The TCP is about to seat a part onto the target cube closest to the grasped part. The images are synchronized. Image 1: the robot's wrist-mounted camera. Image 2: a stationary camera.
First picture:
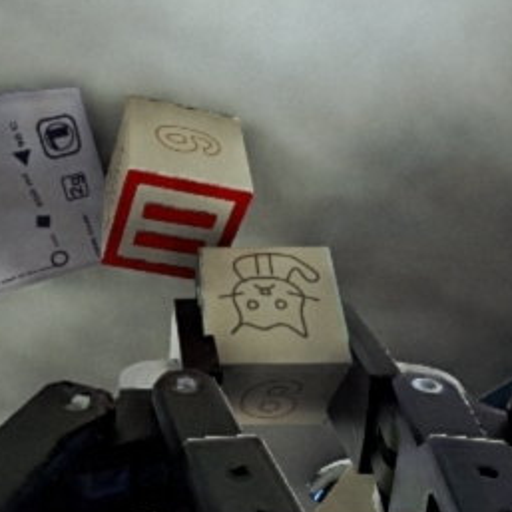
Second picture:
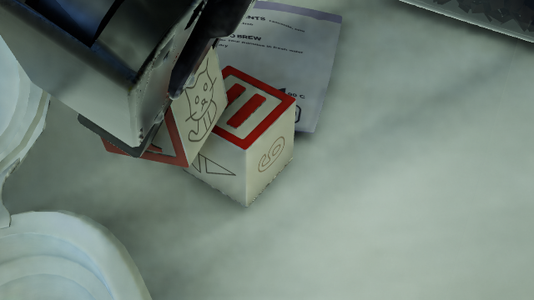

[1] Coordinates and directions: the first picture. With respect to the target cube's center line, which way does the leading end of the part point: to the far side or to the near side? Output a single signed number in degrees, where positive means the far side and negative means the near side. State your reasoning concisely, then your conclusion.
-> If it were straight, the part would be seen about 46° from end-on
It's seen about 55° from end-on
Its rear end leans 55 - 46 = 9° to the far side, so its leading end points to the near side
=> -9
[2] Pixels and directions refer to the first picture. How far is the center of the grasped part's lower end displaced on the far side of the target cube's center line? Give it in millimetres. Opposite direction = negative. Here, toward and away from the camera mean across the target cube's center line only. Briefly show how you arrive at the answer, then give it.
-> The first picture: leading end at (255, 283), target cube at (174, 231)
The second picture: leading end at (168, 127), target cube at (236, 104)
Let g be the gap along the axis, d the offset away from the first picture's camera, and s the offset to the right in the first picture
s ≈ 17.4 mm
In the first picture it looks 14.1 mm out along the axis: 0.66 g + 0.75 d - 0.06 s = 14.1
In the second picture it looks -21.8 mm across the axis (right is positive): -0.97 d - 0.25 s = -21.8
Solving: g = 2.5 mm, d = 18.0 mm
=> 18.0
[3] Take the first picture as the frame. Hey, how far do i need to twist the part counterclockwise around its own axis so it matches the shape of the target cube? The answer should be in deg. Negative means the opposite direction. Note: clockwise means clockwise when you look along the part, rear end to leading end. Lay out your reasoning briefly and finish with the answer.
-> Across its leading end, its midline runs from (194, 284) to (317, 282)
Matched to the target cube, that would run from (196, 274) to (312, 291)
So it's rolled about 15° counterclockwise
=> -15
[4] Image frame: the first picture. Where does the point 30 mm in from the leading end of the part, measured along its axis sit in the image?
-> (270, 396)
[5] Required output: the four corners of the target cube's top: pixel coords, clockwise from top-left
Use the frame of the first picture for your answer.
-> (127, 168), (255, 193), (214, 285), (99, 266)
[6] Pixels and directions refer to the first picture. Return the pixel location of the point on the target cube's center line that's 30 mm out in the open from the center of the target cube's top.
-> (181, 330)
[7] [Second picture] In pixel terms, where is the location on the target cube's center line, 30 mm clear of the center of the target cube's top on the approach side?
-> (234, 34)
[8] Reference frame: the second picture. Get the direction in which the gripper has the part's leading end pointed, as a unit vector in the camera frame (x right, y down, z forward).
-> [0.13, 0.70, 0.70]
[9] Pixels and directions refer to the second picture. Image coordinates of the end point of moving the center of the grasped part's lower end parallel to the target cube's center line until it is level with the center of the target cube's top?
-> (169, 132)
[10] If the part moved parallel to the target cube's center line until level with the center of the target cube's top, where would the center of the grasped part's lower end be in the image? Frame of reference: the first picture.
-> (254, 275)
